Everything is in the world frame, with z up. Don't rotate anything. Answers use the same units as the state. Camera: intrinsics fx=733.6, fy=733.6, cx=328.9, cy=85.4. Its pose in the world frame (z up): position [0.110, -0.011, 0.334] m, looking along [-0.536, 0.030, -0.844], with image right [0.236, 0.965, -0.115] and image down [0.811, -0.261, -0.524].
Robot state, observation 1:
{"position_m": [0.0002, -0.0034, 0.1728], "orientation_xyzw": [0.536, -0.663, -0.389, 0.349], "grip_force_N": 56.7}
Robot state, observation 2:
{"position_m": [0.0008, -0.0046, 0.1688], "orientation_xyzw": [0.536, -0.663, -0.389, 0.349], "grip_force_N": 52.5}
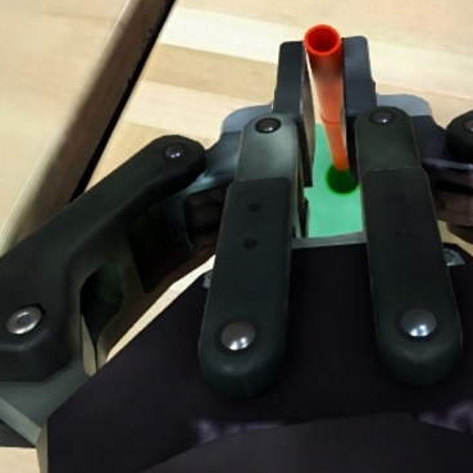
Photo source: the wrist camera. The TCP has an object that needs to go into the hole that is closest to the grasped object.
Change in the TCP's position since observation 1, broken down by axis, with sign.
[0.0006, -0.0012, -0.0040]
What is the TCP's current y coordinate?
-0.0046
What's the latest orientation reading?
[0.536, -0.663, -0.389, 0.349]
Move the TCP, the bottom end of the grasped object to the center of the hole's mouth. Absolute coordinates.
[0.0081, -0.0061, 0.1664]
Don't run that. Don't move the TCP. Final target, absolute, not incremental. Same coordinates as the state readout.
[0.0008, -0.0046, 0.1688]
